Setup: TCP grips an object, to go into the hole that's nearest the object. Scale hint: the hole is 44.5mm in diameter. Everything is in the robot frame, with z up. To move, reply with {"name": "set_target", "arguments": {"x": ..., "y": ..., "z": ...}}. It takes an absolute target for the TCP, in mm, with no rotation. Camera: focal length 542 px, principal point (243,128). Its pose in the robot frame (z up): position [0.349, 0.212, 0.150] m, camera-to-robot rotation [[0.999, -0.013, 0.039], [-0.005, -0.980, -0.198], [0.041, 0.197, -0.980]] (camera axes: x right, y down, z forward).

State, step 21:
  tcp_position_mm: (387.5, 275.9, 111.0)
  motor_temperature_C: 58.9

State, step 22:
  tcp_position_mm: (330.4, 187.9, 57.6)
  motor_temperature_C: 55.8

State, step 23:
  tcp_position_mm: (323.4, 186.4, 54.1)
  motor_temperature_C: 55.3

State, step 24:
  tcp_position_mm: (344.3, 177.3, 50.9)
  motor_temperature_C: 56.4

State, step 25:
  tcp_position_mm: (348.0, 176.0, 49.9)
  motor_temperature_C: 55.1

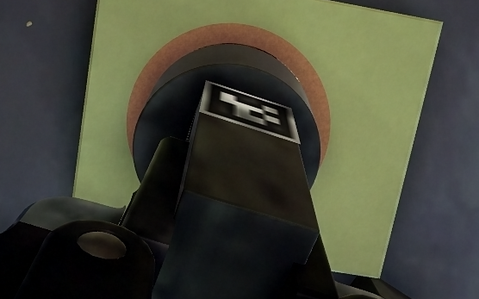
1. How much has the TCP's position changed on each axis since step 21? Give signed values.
(-39.5, -99.9, -61.1)

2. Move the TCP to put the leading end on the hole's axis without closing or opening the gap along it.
{"name": "set_target", "arguments": {"x": 348.2, "y": 174.0, "z": 49.9}}

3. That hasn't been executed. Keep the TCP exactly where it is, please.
{"name": "set_target", "arguments": {"x": 348.0, "y": 176.0, "z": 49.9}}
